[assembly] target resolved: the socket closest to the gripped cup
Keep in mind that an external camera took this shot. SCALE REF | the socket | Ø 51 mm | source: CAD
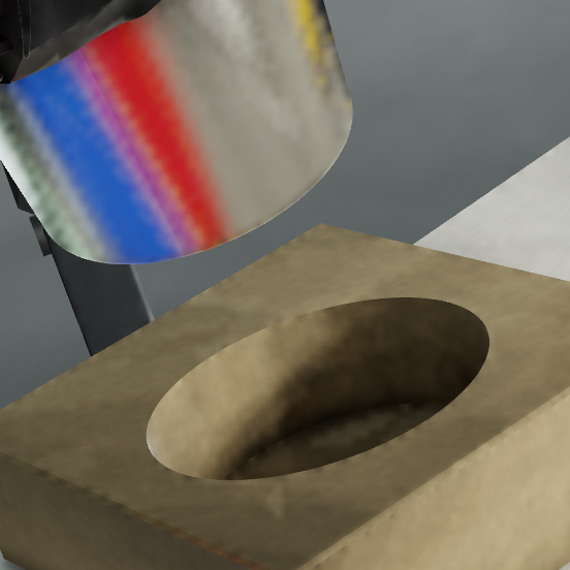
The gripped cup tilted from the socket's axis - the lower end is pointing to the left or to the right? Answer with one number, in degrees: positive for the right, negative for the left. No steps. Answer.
4
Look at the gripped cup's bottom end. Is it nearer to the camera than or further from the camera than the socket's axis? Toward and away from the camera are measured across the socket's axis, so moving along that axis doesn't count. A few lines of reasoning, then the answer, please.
Lower end at (198,162), socket at (316,383)
Gap along the axis ≈ 38.5 mm
Pushed straight in, it lands at (283,408)
Its miss has a component of 12.6 px nearer to the camera
Scale that way ≈ 2.97 px/mm
Offset = 12.6 / 2.97 = 4.2 mm
=> Nearer
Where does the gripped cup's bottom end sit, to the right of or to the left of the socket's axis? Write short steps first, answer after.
Lower end at (198,162), socket at (316,383)
Gap along the axis ≈ 38.5 mm
Pushed straight in, it lands at (283,408)
Its miss has a component of 39.6 px to the left
Scale that way ≈ 7.06 px/mm
Offset = 39.6 / 7.06 = 5.6 mm
=> Left
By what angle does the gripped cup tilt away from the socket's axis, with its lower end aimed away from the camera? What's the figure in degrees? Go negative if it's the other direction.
12
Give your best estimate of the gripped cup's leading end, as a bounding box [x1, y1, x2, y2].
[44, 66, 355, 269]
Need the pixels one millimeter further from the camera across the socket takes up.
2.9
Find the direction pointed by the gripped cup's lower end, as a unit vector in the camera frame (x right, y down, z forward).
[0.31, 0.75, 0.59]
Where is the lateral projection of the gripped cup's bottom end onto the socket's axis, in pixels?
(234,140)
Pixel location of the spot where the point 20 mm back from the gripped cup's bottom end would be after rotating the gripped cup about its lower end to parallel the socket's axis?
(151,25)
